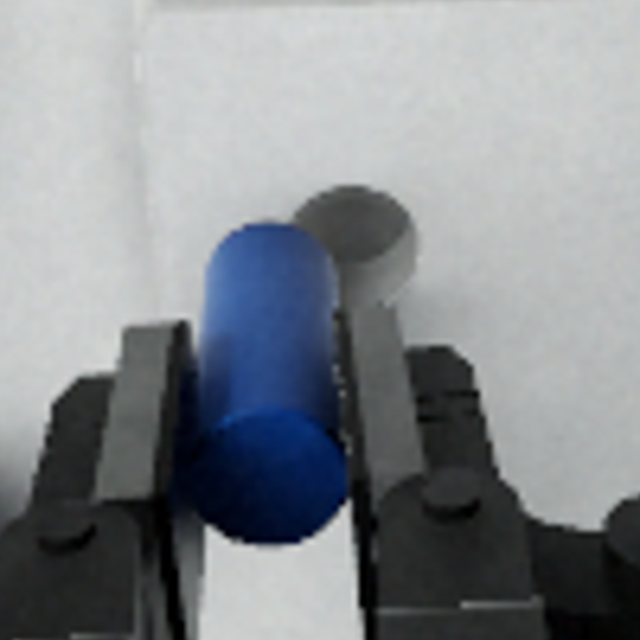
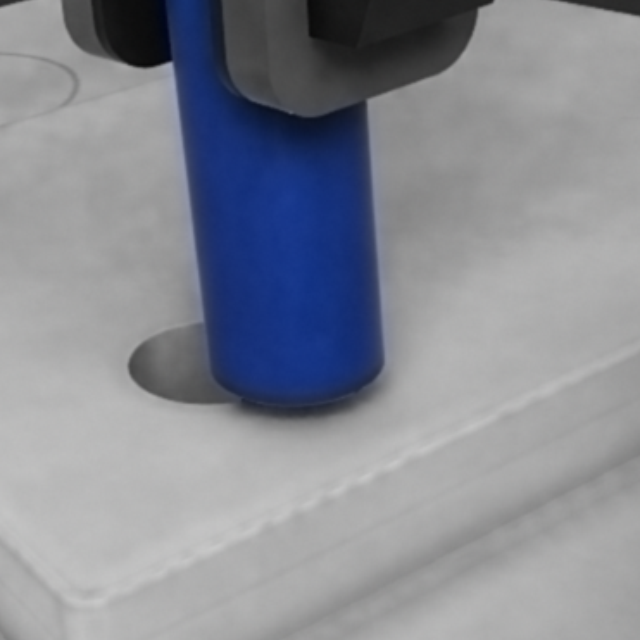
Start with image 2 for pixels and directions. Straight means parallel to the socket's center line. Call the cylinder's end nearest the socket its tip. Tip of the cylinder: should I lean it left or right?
Left.
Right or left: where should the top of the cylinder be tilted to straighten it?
right
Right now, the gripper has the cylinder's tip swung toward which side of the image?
Right
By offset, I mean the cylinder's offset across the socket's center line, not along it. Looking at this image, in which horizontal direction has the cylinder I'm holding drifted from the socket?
To the right.
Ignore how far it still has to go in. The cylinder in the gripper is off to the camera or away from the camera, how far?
To the camera, 6.8 mm.
